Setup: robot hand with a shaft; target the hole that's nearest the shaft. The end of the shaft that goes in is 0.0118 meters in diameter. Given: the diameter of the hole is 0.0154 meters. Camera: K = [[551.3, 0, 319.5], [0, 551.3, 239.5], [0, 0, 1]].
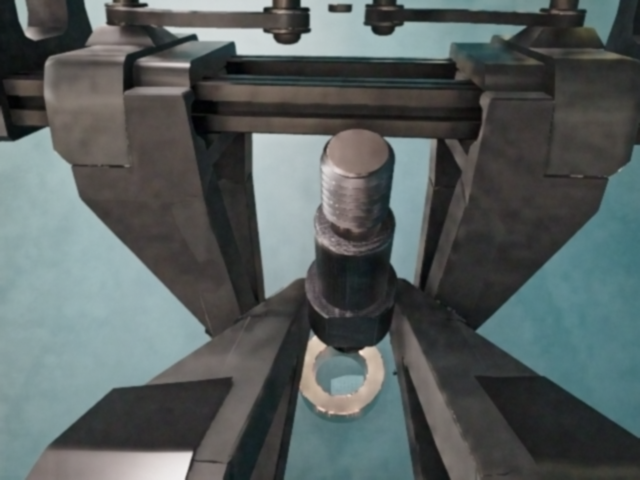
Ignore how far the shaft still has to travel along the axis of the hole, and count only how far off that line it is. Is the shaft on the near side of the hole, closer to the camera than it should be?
No

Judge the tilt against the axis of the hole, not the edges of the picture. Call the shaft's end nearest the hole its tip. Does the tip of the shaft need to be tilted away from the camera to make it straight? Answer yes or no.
yes

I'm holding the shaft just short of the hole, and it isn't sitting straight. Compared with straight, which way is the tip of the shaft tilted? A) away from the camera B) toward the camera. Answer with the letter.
B

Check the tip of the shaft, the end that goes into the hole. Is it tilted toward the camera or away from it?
Toward the camera

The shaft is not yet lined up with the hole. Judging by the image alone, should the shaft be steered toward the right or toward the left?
Toward the left

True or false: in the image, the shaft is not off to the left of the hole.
True
